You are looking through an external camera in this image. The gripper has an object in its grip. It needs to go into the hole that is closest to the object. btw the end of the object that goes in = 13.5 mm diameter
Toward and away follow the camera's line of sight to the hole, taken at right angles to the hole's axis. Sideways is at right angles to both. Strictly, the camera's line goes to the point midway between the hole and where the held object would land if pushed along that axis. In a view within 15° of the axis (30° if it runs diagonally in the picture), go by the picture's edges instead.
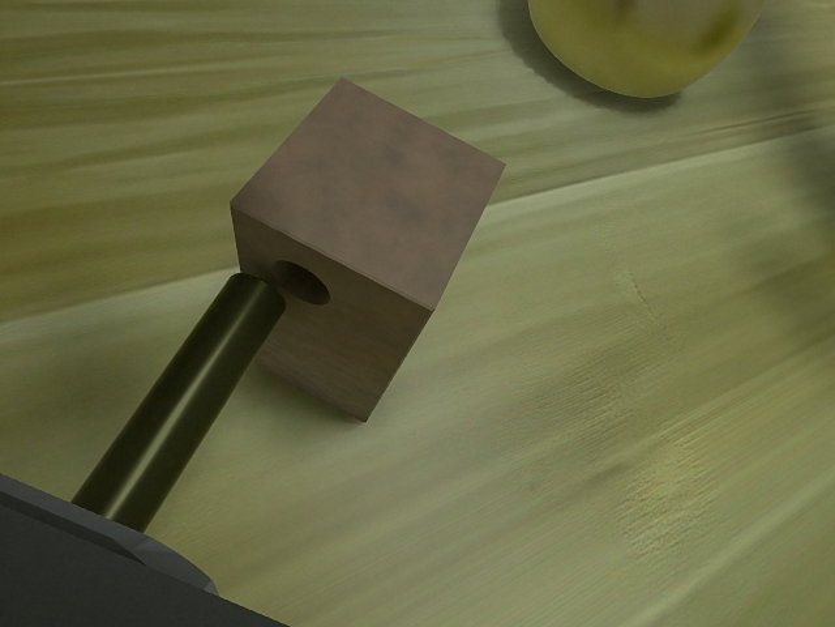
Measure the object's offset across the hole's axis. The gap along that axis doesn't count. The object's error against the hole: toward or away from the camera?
Away

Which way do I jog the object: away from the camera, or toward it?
toward

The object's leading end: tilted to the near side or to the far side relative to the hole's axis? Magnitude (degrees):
far side, 5 deg

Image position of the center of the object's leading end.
[259, 291]

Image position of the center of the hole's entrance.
[300, 283]

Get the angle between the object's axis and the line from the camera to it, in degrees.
63 deg

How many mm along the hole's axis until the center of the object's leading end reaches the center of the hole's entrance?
3.2 mm

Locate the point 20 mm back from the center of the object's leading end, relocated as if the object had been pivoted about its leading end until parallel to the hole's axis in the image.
[203, 366]

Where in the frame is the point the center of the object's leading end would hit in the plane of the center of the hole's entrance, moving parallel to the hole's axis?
[267, 281]

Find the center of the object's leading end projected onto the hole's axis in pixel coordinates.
[292, 295]
